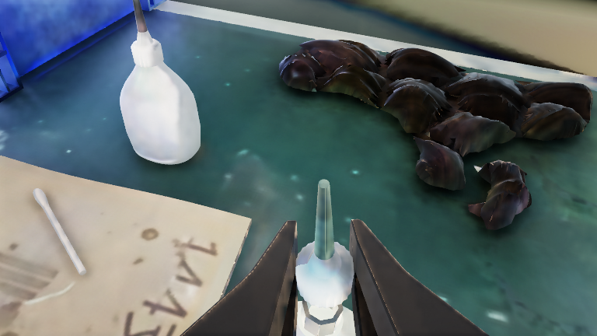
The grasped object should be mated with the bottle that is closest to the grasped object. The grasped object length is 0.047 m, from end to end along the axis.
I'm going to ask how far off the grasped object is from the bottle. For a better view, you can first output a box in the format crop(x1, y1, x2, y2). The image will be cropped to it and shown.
crop(260, 116, 480, 336)
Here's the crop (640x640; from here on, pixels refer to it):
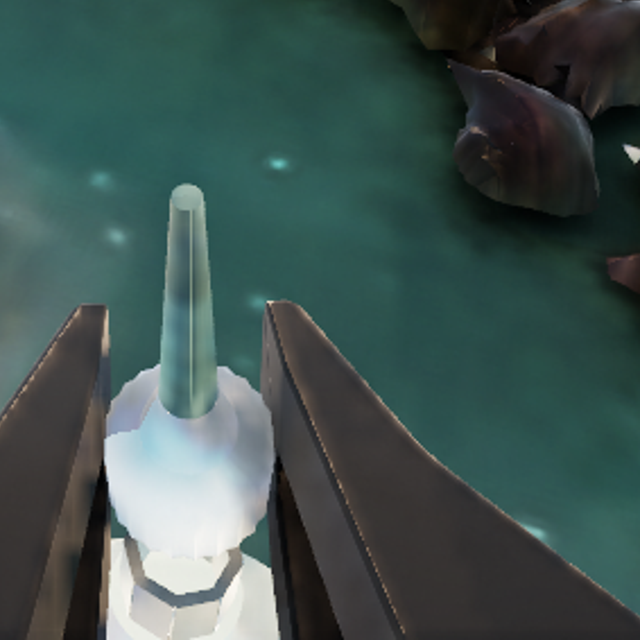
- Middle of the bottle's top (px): (182, 551)
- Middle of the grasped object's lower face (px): (189, 479)
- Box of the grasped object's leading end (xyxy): [106, 403, 272, 561]
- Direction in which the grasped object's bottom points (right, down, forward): [0.05, 0.62, 0.78]
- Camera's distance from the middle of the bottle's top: 12.8 cm
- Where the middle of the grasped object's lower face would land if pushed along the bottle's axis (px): (180, 528)

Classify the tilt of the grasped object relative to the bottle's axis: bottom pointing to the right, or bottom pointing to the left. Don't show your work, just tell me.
Right

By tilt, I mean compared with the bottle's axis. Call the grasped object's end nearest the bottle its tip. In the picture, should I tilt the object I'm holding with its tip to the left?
Yes

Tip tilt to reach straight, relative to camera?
9° toward the camera.

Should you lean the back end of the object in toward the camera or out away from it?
away
